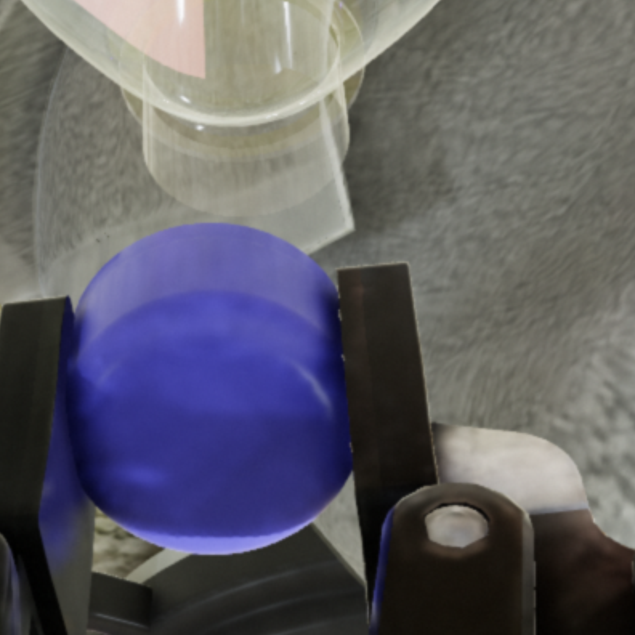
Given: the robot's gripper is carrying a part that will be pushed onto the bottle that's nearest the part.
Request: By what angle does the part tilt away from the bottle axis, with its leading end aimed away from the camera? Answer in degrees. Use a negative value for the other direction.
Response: +21
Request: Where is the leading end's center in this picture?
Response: (209, 350)
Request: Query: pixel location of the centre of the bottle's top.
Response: (245, 144)
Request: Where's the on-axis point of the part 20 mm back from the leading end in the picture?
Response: (211, 446)
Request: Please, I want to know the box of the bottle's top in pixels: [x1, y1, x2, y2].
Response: [141, 63, 349, 217]
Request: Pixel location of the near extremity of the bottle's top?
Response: (243, 63)
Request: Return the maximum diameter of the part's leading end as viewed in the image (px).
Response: 284 px
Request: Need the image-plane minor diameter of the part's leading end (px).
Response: 247 px
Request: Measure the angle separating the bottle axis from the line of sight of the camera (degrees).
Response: 42 degrees
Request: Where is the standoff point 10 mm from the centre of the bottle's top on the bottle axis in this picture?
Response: (248, 200)
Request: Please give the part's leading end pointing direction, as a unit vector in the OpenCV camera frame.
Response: [0.08, -0.47, 0.88]
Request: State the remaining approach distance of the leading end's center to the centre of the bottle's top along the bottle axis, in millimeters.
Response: 33.7 mm
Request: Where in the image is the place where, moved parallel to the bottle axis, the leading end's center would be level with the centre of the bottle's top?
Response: (204, 144)
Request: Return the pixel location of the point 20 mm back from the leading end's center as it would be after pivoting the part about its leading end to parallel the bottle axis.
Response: (213, 499)
